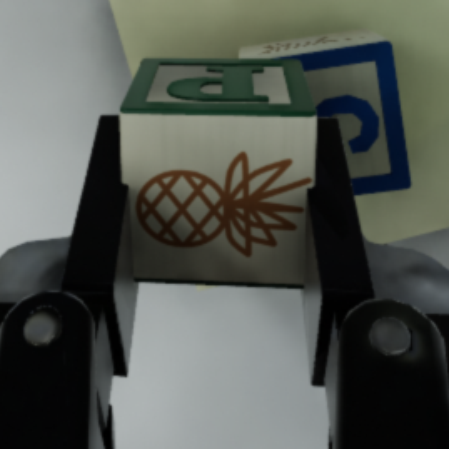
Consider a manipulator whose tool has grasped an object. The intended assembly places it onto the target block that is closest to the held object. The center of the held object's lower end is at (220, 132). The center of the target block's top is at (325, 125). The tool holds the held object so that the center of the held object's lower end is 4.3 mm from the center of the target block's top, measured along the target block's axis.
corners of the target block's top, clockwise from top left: (237, 63), (391, 38), (413, 188), (262, 208)
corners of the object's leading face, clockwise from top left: (142, 57), (300, 58), (295, 204), (145, 200)
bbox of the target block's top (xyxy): [237, 38, 413, 208]
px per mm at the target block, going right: 5.2
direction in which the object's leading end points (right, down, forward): [0.10, -0.25, 0.96]
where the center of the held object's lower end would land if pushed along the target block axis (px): (220, 127)
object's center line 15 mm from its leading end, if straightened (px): (217, 151)
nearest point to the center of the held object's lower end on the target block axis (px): (327, 130)
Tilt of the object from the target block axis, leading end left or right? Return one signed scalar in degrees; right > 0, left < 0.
-1
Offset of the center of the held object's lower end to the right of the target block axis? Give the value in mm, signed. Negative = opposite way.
-20
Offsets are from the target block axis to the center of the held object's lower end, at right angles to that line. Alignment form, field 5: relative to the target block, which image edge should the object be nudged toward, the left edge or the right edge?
Right edge
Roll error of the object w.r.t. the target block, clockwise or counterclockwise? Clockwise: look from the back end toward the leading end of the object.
clockwise
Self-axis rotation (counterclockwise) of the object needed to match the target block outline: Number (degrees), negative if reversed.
10
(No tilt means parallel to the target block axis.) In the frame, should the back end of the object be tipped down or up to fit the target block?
up
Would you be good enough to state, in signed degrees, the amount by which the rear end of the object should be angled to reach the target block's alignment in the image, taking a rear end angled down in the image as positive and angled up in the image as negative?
-8°
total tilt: 8°
